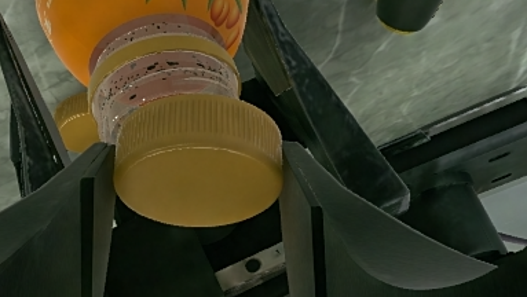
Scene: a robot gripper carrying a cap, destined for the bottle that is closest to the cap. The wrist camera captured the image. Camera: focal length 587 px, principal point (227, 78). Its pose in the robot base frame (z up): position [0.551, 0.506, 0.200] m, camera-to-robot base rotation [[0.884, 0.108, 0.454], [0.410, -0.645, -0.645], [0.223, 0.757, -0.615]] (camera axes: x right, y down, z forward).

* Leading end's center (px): (199, 144)
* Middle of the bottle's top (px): (173, 133)
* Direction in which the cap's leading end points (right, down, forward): [-0.02, -0.76, 0.65]
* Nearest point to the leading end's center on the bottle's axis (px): (177, 151)
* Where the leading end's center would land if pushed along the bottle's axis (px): (195, 126)
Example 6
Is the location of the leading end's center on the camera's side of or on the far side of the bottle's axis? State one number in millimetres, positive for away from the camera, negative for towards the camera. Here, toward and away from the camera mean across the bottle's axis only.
-0.7
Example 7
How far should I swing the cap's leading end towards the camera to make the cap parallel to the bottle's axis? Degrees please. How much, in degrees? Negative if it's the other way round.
2
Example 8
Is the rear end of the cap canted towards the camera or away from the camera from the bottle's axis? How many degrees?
2° towards
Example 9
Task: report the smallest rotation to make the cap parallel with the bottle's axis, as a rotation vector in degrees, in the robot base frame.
[-4, 11, 0]
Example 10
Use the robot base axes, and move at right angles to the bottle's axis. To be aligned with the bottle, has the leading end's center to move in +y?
No
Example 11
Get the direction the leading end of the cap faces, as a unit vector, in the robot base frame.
[0.20, 0.07, -0.98]
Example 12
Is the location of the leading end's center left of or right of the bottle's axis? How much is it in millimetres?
5.7 mm right
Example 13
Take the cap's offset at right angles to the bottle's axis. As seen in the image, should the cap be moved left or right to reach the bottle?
Left
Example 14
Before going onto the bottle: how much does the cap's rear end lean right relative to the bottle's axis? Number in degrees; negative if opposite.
-12
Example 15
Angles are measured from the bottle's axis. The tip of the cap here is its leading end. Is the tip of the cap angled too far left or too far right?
Too far right
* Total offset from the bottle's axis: 5.8 mm
